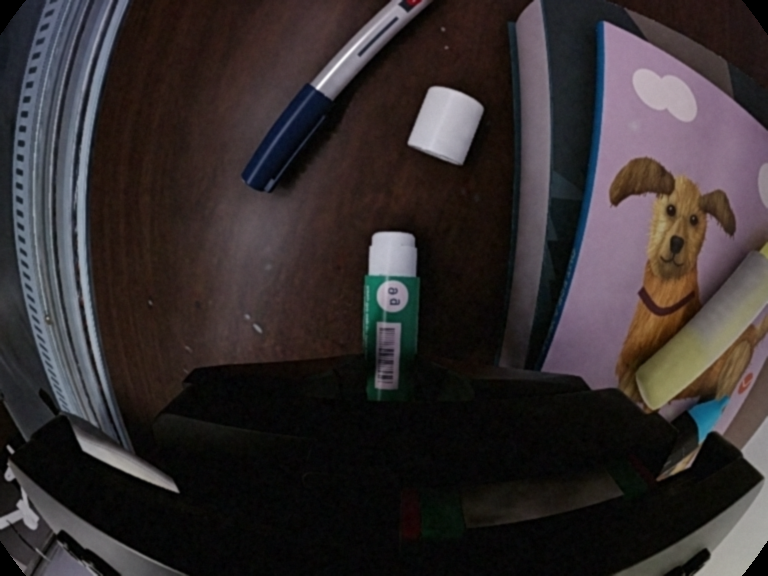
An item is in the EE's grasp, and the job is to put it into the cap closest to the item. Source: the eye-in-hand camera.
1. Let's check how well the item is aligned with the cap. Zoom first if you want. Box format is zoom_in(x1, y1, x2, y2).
zoom_in(220, 70, 550, 400)
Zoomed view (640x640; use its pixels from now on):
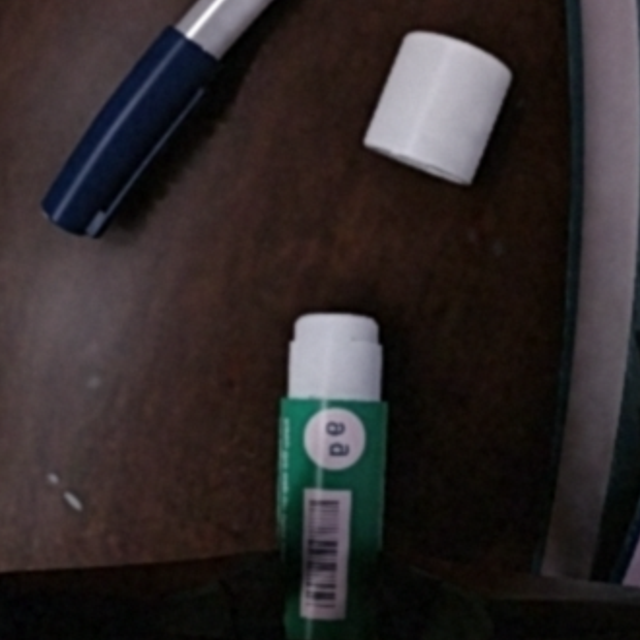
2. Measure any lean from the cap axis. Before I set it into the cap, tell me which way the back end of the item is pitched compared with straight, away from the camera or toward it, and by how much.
Toward the camera by 21.3°
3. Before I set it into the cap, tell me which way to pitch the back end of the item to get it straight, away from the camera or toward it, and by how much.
Away from the camera by 21.3°
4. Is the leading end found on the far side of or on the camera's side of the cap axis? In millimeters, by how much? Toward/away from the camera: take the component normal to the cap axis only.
Can't tell exactly from this view: probably between 17 mm to the camera's side and 8 mm to the far side. I'd look again from closer, or from another side.
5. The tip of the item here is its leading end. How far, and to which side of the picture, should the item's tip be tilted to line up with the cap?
19.0° to the right
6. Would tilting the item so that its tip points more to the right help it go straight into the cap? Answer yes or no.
yes
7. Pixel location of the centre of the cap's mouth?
(416, 164)
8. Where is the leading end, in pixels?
(336, 319)
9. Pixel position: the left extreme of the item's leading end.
(295, 318)
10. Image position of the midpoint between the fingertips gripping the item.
(328, 582)
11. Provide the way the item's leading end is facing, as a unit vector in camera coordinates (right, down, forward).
[0.04, -1.00, -0.03]
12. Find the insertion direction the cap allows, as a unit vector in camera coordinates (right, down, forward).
[0.34, -0.86, -0.38]
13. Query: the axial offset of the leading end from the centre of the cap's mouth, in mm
31
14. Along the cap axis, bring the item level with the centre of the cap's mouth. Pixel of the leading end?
(399, 157)
